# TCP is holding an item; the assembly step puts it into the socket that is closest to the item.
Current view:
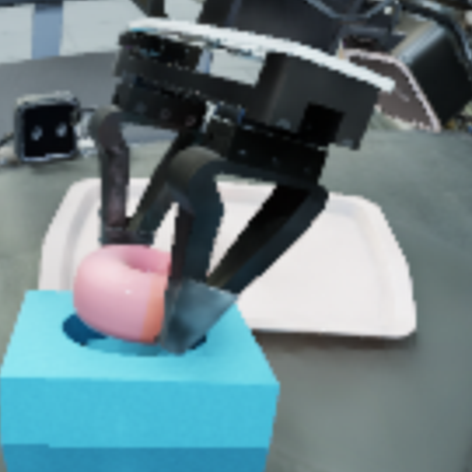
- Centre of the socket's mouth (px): (135, 328)
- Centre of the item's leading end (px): (137, 321)
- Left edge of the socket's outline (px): (62, 323)
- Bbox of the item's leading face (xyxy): [77, 298, 196, 348]
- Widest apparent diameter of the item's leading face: 121 px
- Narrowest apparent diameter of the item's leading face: 46 px
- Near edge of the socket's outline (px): (132, 356)
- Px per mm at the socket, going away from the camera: 0.8
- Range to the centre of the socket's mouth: 30.2 cm
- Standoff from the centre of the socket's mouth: 3 mm
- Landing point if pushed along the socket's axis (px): (136, 328)
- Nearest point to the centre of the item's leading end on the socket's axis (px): (135, 321)
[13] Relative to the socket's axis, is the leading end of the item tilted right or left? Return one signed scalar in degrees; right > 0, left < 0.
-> -6
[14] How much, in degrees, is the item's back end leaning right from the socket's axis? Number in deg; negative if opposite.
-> 6
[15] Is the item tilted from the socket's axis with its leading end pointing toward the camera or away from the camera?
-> Away
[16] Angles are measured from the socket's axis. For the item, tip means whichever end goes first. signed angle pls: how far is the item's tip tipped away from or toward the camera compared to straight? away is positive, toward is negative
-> +3°
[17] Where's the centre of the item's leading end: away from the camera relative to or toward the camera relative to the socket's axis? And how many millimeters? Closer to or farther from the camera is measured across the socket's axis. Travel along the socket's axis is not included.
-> Hard to tell from this view: somewhere between 7 mm toward and 12 mm away. I'd look again from closer, or from another side.
